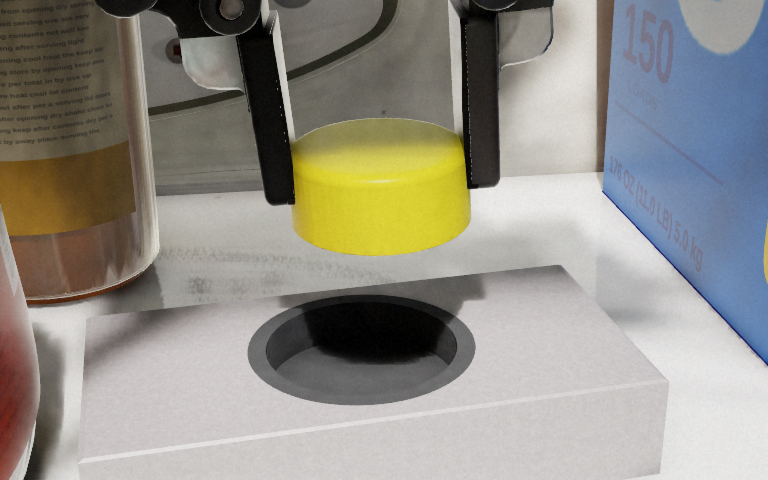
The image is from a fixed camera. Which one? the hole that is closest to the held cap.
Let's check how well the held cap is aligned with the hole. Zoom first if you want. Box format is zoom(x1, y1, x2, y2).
zoom(200, 100, 570, 470)
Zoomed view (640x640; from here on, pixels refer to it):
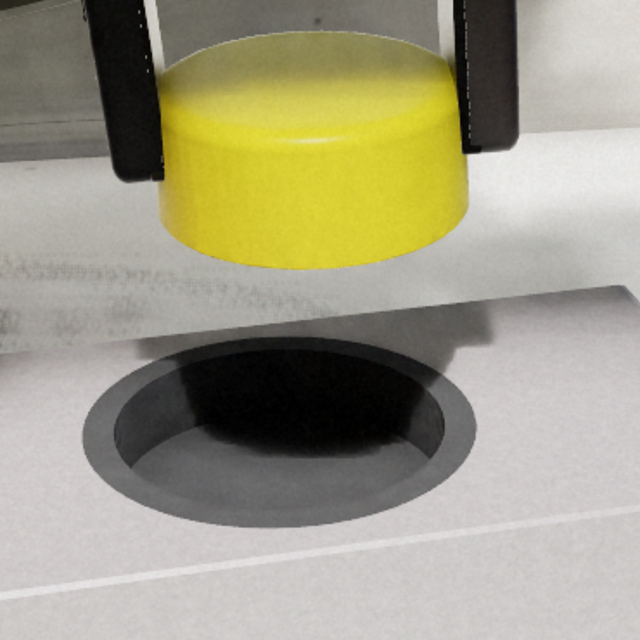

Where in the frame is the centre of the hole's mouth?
(279, 423)

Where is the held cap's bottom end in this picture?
(313, 202)

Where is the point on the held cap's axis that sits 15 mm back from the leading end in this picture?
(309, 92)

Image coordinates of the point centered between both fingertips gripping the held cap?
(312, 150)

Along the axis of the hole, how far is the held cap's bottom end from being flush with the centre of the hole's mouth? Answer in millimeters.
29.6 mm

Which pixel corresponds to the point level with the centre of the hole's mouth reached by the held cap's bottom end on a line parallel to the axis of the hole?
(317, 407)

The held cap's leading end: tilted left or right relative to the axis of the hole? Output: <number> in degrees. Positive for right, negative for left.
1

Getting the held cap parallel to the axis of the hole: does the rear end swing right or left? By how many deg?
Right, 1°

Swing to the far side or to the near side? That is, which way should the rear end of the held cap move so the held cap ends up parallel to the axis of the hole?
Far side

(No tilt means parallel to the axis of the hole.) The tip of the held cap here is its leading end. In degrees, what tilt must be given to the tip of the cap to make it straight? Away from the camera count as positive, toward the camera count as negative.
-2°

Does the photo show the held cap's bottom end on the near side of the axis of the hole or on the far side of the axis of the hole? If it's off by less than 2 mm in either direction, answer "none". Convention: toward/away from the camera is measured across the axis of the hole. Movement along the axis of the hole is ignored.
Far side

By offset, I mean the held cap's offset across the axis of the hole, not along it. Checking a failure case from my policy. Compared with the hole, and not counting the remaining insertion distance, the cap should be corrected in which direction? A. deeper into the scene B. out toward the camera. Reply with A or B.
B
